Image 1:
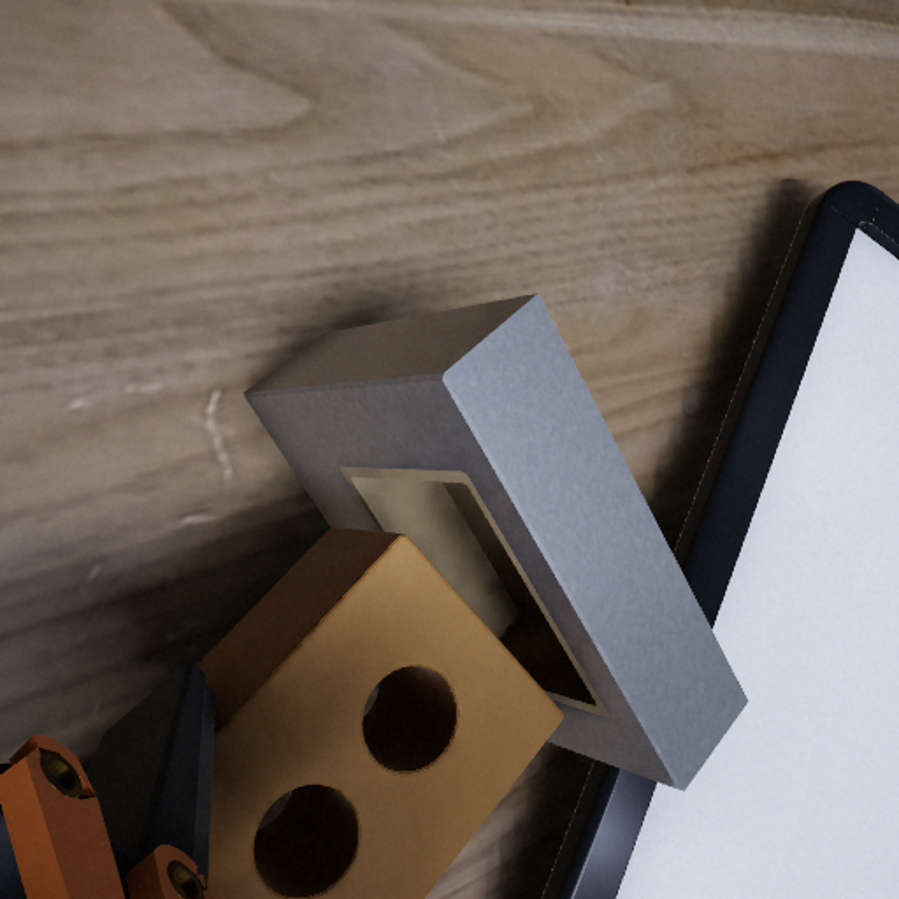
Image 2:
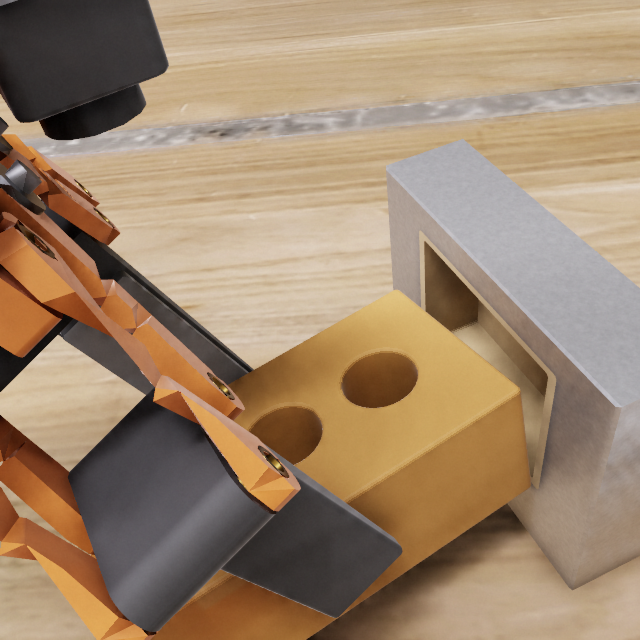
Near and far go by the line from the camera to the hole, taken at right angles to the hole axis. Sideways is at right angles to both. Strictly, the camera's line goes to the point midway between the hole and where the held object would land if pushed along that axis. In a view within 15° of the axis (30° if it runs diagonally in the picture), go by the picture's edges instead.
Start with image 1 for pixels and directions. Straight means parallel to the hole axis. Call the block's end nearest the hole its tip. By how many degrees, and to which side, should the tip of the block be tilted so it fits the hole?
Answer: 3° to the right
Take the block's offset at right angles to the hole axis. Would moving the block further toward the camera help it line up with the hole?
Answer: Yes
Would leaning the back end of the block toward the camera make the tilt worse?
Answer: No
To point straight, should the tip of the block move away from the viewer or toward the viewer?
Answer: away
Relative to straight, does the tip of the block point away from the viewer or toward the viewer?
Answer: toward
